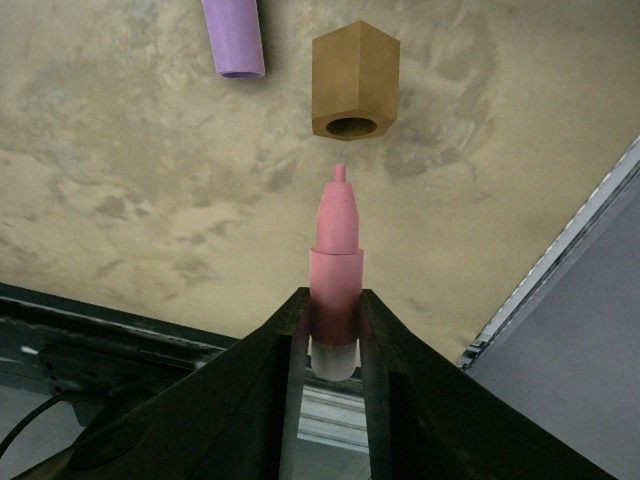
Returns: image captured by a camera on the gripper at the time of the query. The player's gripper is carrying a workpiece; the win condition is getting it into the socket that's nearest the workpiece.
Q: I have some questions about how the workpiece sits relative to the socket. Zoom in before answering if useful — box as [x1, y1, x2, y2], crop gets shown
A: [250, 100, 470, 320]
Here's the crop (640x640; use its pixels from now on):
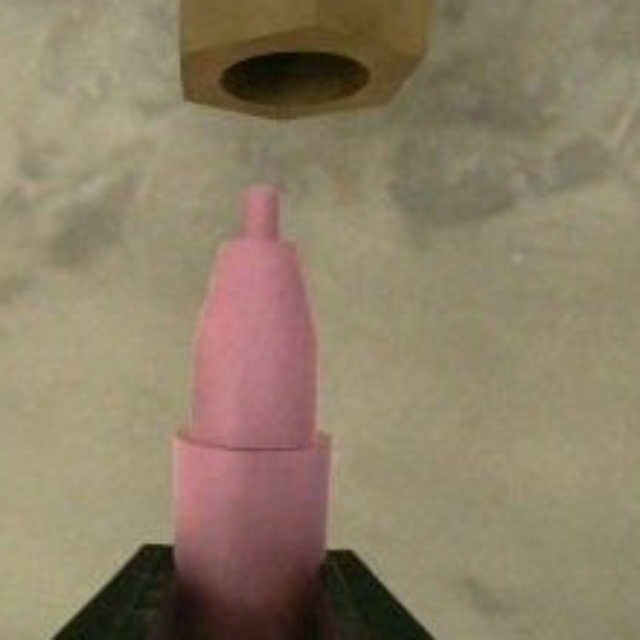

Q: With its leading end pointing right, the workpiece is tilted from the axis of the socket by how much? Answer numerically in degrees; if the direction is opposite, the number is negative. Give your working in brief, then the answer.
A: Leading end at (260,183)
50 mm back along its center line: (248,577)
If it were straight, that would be at (251,584)
The difference has a component of 3.5 px left
At about 7.72 px/mm, that's 3.5 / 7.72 = 0.5 mm
Its tail end leans asin(0.5 / 50) = 1° that way, so its leading end points right
Answer: +1

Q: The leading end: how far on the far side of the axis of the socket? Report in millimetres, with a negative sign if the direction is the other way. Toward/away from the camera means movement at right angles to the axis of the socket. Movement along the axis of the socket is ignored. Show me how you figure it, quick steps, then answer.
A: Leading end at (260,183), socket at (293,81)
Gap along the axis ≈ 10.8 mm
Pushed straight in, it lands at (263,90)
Its miss has a component of 8.7 px away from the camera
Scale that way ≈ 3.07 px/mm
Offset = 8.7 / 3.07 = 2.8 mm
Answer: +2.8

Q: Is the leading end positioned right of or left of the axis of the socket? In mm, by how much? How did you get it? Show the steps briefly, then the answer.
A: Leading end at (260,183), socket at (293,81)
Gap along the axis ≈ 10.8 mm
Pushed straight in, it lands at (263,90)
Its miss has a component of 30.3 px left
Scale that way ≈ 8.56 px/mm
Offset = 30.3 / 8.56 = 3.5 mm
Answer: 3.5 mm left

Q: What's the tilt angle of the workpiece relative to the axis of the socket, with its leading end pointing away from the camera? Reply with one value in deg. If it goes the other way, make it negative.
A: -3
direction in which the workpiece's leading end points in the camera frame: [0.02, -0.99, -0.15]
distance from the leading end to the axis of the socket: 4.5 mm
